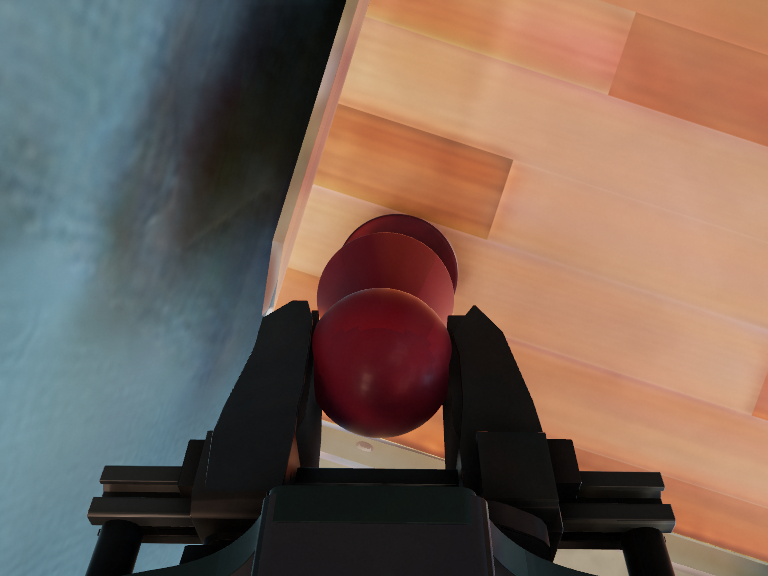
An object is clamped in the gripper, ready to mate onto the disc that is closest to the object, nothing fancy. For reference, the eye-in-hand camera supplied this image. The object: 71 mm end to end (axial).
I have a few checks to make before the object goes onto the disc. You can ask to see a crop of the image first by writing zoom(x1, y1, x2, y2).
zoom(260, 130, 580, 450)
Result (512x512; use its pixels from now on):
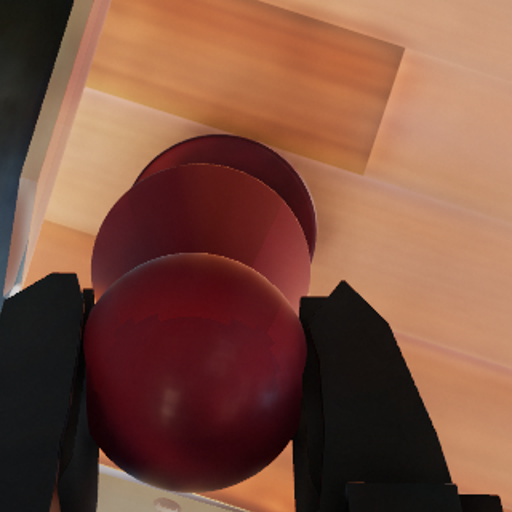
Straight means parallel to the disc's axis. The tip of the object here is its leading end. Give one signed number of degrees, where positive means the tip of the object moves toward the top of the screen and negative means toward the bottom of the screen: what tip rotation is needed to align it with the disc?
-8.9
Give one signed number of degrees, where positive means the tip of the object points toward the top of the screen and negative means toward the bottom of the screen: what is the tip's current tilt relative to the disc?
8.9
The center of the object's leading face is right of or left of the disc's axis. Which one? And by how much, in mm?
left, 3.4 mm
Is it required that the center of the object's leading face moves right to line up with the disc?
yes
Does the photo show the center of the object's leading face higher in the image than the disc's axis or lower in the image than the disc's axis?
lower
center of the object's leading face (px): [200, 270]
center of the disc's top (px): [218, 232]
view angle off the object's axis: 14.0°
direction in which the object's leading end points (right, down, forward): [0.02, -0.23, 0.97]
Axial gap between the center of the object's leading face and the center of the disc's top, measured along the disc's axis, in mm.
Unclear from nearly end-on: probably 19 to 43 mm. A look from the side would help.
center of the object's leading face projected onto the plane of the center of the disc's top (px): [202, 258]
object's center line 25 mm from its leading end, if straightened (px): [199, 285]
